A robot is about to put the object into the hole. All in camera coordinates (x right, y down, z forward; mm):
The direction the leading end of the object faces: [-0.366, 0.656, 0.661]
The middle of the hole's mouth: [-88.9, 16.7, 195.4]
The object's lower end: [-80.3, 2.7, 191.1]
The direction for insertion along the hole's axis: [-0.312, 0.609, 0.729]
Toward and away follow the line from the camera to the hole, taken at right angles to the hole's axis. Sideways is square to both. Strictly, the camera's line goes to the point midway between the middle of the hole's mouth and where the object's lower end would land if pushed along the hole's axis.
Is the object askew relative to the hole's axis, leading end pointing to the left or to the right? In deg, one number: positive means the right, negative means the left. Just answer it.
-4
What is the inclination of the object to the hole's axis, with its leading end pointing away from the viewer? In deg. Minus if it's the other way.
-4
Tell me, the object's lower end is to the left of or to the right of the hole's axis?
right
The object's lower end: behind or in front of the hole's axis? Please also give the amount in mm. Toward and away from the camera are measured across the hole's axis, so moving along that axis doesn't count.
behind, 7 mm
